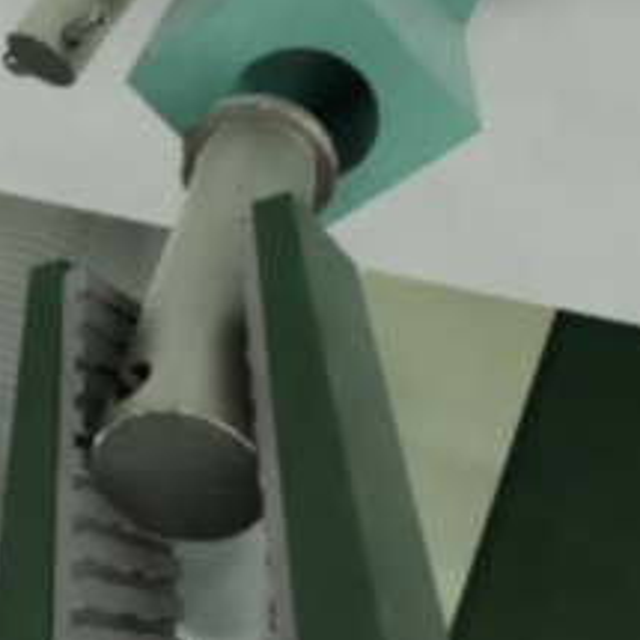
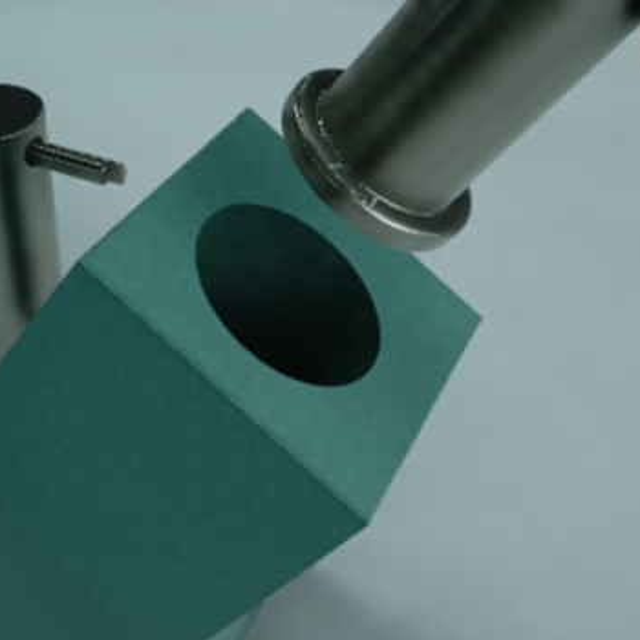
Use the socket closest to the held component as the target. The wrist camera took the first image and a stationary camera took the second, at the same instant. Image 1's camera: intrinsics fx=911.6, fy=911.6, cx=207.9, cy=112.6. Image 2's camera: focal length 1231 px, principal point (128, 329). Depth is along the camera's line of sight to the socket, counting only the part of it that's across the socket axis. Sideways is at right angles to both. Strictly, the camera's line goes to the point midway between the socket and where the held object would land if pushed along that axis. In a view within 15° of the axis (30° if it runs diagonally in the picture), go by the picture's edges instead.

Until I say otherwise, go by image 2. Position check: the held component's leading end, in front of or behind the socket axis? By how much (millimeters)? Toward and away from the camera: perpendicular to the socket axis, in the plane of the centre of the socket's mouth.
behind, 4.3 mm

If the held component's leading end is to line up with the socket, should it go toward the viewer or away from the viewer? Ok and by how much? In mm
toward, 4.3 mm
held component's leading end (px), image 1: (258, 162)
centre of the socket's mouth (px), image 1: (301, 118)
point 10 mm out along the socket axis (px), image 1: (296, 145)
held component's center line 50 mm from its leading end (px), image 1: (206, 374)
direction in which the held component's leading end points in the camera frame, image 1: [0.17, -0.45, 0.87]
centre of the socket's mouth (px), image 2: (290, 291)
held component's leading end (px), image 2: (369, 167)
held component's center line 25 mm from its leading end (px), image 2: (514, 16)
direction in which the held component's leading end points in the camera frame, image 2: [-0.48, 0.55, 0.68]
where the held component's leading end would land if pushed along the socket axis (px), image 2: (283, 256)
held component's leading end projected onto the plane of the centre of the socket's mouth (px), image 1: (271, 111)
